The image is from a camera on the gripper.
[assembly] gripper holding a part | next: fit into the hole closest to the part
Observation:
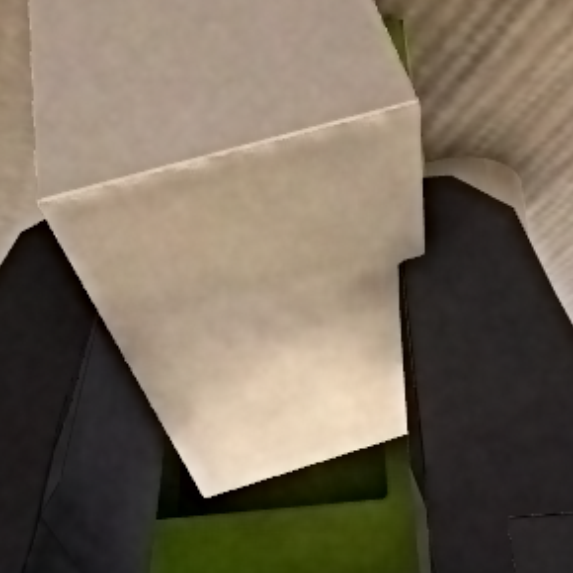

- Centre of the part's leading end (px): x=295, y=362
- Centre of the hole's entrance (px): x=264, y=387
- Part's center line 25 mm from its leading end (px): x=268, y=264
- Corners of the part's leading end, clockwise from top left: x=173, y=303, x=369, y=247, x=432, y=430, x=204, y=502
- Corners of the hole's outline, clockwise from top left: x=161, y=293, x=373, y=269, x=387, y=498, x=141, y=521
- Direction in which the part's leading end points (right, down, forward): [0.07, 0.69, 0.72]
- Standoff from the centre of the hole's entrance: 4.4 mm
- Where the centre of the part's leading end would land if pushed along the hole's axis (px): x=301, y=373
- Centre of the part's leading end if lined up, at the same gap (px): x=257, y=376
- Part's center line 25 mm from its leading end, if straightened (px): x=249, y=287

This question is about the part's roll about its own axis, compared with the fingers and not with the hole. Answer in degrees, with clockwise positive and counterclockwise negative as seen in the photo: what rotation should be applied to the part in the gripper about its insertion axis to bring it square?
+14°

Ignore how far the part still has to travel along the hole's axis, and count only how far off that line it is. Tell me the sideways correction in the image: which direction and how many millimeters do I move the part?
Left, 5.2 mm

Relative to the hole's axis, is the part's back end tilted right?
Yes

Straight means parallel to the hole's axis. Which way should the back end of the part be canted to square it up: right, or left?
It should be canted left.

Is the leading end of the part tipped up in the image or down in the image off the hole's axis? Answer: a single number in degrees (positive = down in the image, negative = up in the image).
+7

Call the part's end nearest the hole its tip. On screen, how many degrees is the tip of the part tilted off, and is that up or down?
7°, down

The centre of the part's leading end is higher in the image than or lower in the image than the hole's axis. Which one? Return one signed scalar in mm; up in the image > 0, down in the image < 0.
+1.6

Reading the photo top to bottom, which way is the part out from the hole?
Toward the top

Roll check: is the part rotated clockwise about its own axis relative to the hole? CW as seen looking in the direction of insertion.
No

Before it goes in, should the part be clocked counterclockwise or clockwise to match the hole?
clockwise

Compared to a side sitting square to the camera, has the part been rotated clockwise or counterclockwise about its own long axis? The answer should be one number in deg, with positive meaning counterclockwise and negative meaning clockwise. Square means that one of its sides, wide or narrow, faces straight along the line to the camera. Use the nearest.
-1
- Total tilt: 8°
